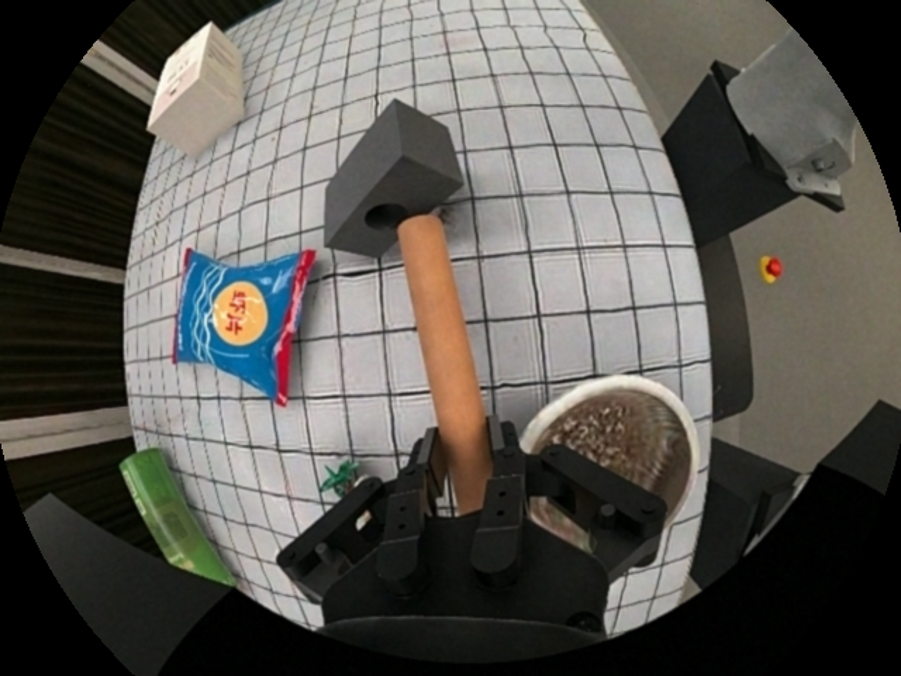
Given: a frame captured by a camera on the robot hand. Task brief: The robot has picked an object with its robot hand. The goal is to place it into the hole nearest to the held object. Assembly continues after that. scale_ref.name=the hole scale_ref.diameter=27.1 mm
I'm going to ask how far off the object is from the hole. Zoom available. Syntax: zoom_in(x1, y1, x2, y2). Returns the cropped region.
zoom_in(310, 130, 540, 360)
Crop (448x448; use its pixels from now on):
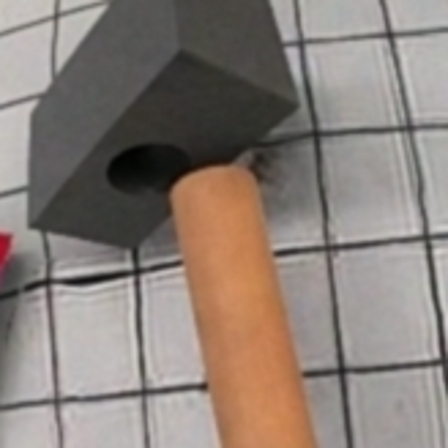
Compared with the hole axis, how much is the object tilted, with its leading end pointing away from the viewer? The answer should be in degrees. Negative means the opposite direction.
-8
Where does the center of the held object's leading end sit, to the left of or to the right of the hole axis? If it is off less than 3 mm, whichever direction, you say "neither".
Right
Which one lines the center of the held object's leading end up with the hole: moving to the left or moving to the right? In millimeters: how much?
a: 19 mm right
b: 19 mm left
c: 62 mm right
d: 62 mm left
b
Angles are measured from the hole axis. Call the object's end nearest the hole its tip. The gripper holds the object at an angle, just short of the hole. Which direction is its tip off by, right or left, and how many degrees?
Left, 3 degrees
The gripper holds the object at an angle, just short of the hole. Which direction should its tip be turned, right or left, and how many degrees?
Right, 3 degrees
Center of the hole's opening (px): [149, 170]
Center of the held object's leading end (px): [212, 186]
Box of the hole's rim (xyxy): [106, 143, 192, 195]
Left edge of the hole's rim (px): [106, 178]
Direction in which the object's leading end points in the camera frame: [-0.22, -0.97, 0.10]
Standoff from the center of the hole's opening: 10 mm
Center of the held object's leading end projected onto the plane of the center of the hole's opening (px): [208, 161]
